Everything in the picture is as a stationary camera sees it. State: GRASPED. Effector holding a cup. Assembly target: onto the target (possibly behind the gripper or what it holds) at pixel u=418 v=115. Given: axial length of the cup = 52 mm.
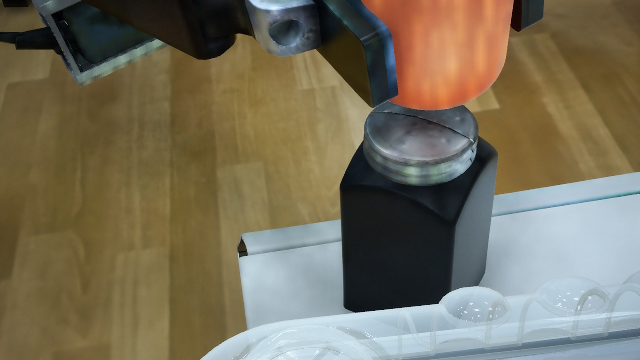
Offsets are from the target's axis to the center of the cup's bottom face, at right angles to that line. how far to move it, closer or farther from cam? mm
farther, 1 mm

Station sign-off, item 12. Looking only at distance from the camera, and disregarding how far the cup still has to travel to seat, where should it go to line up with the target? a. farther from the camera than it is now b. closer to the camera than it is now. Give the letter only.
a

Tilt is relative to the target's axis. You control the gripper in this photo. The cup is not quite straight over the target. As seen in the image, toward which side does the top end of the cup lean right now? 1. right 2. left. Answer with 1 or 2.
1

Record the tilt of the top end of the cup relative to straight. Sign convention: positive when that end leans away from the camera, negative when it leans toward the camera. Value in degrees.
-23°

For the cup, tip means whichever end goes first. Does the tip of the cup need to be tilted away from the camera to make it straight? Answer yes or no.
no

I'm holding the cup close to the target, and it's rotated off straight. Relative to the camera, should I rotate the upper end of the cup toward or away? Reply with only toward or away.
away

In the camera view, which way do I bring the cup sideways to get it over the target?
To the left

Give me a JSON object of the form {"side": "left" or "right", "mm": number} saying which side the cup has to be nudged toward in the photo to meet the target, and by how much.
{"side": "left", "mm": 2}

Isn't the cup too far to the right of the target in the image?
Yes
